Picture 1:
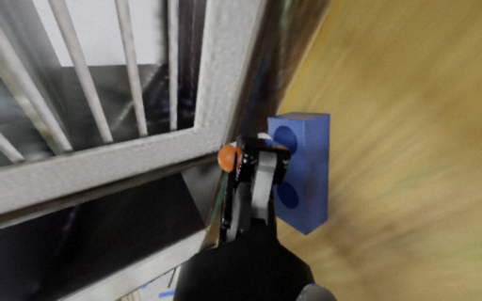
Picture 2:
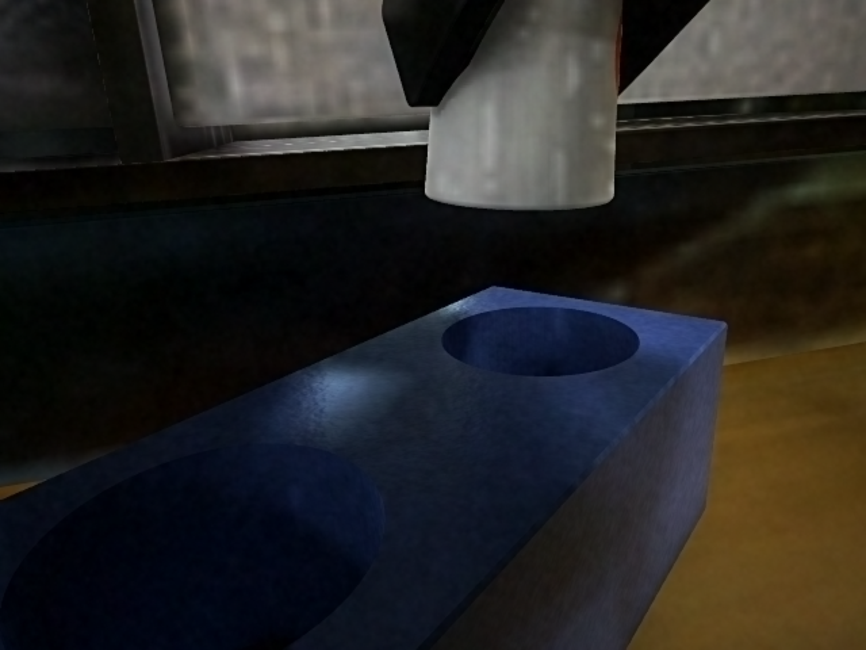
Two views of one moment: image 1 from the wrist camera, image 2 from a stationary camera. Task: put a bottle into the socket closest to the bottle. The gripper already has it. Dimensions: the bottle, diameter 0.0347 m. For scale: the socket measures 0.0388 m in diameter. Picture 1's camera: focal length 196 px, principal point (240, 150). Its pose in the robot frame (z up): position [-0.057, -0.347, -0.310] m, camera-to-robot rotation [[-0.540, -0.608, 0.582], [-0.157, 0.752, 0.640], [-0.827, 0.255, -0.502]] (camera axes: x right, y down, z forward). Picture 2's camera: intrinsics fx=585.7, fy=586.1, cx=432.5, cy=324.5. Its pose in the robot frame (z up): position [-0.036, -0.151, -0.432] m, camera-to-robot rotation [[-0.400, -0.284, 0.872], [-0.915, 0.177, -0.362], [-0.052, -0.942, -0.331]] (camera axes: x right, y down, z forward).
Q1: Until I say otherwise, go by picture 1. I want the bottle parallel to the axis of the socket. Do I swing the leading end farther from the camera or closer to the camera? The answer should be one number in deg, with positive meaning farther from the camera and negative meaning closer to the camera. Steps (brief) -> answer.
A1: If it were straight, the bottle would be seen about 53° from end-on
It's seen about 50° from end-on
Its tail end leans 53 - 50 = 3° closer to the camera, so its leading end points farther from the camera
=> -3
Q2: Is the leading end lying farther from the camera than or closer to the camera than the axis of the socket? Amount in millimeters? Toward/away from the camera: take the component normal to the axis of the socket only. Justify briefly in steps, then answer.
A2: Picture 1: leading end at (265, 147), socket at (284, 141)
Picture 2: leading end at (517, 196), socket at (537, 336)
Let g be the gap along the axis, d the offset away from picture 1's camera, and s the offset downward in picture 1
s ≈ -0.3 mm
In picture 1 it looks 23.1 mm out along the axis: 0.73 g + 0.68 d = 23.1
In picture 2 it looks -4.0 mm across the axis (right is positive): -0.99 d - 0.13 s = -4.0
Solving: g = 27.8 mm, d = 4.1 mm
=> farther, 4.1 mm
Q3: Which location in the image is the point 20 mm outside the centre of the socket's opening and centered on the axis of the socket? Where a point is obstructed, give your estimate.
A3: (272, 145)
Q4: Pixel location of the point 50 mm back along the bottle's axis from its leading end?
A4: (228, 159)
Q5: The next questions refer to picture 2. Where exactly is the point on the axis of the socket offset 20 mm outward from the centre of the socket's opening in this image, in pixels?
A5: (538, 237)
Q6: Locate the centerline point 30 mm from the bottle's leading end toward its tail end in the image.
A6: (526, 17)
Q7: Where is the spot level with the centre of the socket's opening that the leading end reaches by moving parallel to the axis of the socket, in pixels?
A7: (517, 334)
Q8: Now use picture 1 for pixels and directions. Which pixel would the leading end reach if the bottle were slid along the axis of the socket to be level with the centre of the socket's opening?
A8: (282, 142)
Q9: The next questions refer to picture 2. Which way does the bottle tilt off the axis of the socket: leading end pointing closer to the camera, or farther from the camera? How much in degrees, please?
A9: 0°
